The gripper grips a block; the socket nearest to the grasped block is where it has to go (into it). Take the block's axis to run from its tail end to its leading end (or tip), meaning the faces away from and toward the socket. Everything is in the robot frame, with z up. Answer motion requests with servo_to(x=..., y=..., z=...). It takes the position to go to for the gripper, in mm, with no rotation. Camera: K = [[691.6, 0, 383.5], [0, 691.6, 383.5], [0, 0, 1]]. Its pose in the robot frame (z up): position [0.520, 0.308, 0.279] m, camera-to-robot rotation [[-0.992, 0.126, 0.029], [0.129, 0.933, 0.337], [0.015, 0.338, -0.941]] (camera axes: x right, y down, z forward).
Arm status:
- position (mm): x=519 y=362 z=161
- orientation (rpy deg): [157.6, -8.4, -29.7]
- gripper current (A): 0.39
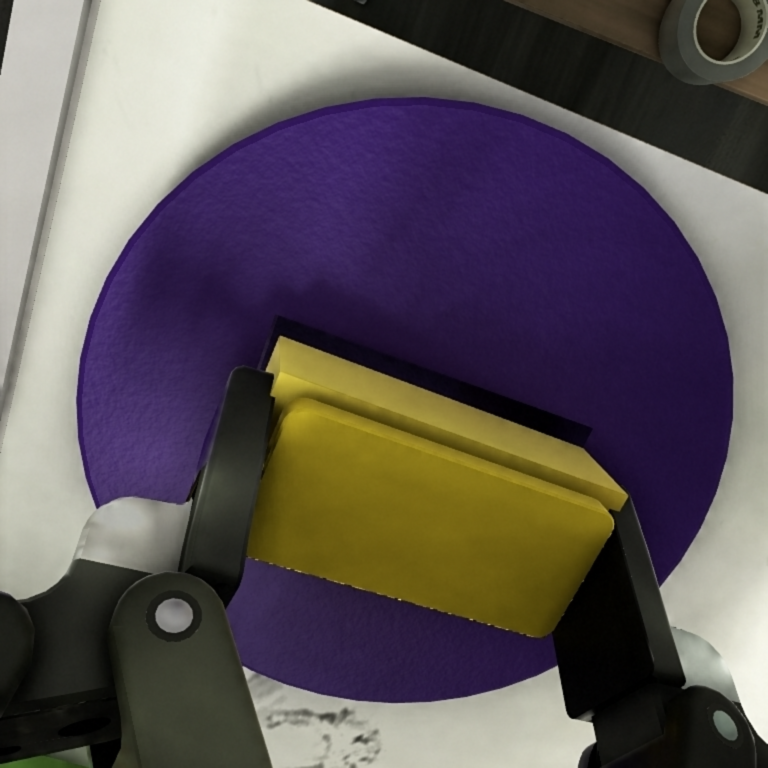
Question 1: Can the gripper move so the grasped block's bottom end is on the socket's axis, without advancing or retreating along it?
servo_to(x=519, y=362, z=161)
